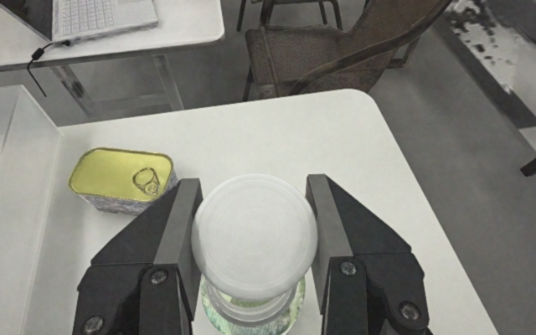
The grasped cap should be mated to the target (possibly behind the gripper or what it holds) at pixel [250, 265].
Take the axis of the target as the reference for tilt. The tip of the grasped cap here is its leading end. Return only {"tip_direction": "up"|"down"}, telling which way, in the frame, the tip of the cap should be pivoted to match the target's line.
{"tip_direction": "down"}
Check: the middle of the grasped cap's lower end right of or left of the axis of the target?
Right
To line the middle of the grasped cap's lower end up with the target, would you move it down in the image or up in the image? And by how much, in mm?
Down, 2.2 mm
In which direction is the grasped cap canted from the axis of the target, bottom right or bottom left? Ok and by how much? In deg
Left, 0.6°
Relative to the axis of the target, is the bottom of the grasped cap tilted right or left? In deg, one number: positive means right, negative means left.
-0.6
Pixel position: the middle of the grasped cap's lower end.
(255, 237)
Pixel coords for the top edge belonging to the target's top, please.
(251, 225)
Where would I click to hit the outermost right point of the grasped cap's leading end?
(313, 237)
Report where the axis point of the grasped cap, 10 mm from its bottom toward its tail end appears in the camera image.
(254, 232)
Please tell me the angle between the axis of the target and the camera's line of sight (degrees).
14.3°
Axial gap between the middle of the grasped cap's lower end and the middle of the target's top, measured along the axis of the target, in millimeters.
Unclear when looking along the axis: probably 18 to 32 mm. A look from the side would settle it.
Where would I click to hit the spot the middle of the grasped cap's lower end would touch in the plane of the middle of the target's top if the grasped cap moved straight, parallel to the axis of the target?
(257, 260)
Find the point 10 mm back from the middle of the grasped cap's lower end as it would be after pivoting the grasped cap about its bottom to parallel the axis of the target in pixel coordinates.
(254, 226)
